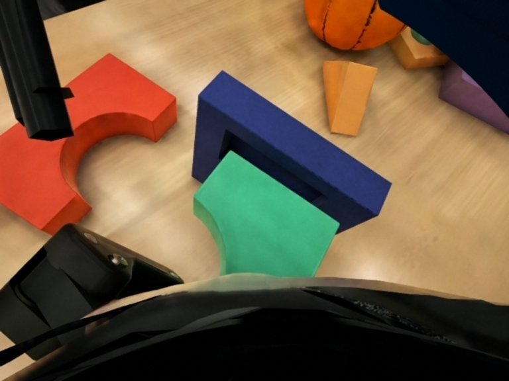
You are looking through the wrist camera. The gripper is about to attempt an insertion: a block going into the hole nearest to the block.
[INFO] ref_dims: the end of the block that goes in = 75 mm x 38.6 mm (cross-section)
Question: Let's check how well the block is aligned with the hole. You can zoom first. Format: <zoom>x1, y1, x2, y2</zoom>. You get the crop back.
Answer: <zoom>150, 80, 410, 340</zoom>
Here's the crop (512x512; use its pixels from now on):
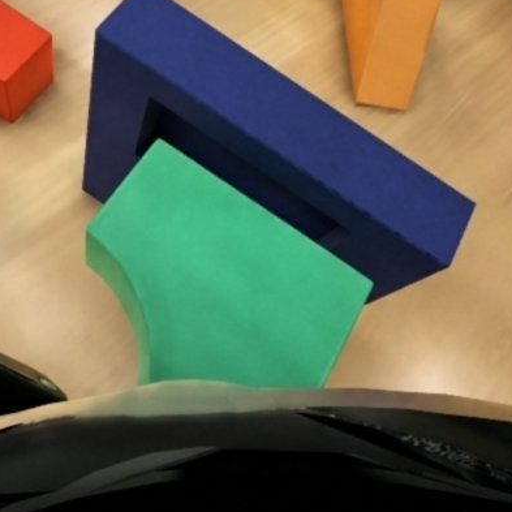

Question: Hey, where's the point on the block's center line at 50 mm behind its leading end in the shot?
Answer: [162, 362]

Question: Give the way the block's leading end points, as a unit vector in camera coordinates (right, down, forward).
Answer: [0.53, -0.76, 0.38]

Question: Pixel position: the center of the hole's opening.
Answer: [233, 189]

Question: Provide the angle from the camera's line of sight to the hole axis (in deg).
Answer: 61°

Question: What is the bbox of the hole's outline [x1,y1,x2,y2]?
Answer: [134, 95, 353, 268]

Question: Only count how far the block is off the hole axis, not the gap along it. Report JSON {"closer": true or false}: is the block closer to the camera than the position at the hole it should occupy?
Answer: {"closer": true}

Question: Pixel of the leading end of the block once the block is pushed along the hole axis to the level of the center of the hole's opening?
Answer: [271, 192]

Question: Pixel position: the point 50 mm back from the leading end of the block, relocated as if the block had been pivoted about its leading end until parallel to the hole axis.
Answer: [164, 362]

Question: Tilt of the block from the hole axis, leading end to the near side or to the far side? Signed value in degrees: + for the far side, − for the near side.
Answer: -3

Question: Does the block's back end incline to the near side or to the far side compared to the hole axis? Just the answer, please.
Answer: Far side

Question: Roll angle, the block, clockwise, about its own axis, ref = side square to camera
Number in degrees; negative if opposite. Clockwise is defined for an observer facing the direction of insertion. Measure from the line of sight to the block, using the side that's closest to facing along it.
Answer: +4

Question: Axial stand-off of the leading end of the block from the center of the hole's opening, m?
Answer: 0.0151 m

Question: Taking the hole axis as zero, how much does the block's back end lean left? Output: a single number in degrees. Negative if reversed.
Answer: 0

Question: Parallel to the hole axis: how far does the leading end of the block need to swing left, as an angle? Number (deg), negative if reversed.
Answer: 0

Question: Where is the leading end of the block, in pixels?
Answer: [249, 227]

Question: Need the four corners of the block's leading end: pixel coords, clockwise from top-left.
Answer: [160, 133], [376, 281], [323, 305], [145, 183]

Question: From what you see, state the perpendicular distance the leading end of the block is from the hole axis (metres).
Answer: 0.0170 m
